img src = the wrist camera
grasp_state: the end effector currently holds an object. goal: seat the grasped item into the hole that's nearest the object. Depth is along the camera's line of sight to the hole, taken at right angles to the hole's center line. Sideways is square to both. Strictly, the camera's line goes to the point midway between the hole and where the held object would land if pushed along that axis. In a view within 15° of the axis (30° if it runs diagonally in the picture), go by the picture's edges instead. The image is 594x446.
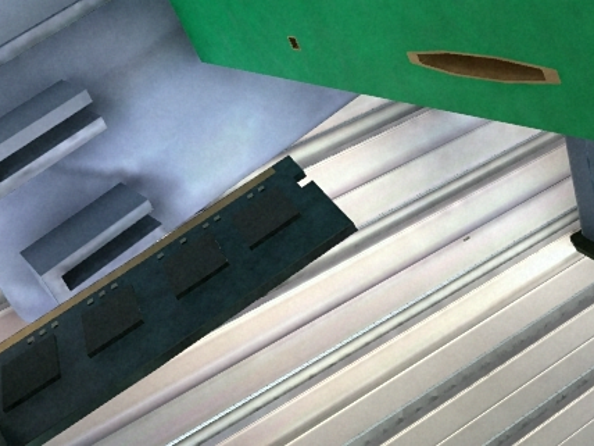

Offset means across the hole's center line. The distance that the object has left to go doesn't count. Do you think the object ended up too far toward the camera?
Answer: Yes
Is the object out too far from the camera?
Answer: No
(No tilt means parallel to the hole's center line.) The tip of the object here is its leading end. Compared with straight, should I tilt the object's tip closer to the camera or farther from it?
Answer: Farther from the camera.
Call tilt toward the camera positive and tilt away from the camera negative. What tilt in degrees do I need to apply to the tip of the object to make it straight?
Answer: -14.1°
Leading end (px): [320, 188]
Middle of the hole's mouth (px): [475, 66]
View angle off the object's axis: 84.0 deg
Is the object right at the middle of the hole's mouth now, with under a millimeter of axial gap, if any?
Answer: No
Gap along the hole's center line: 38 mm
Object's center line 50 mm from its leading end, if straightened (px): [51, 394]
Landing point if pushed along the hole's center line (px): [483, 63]
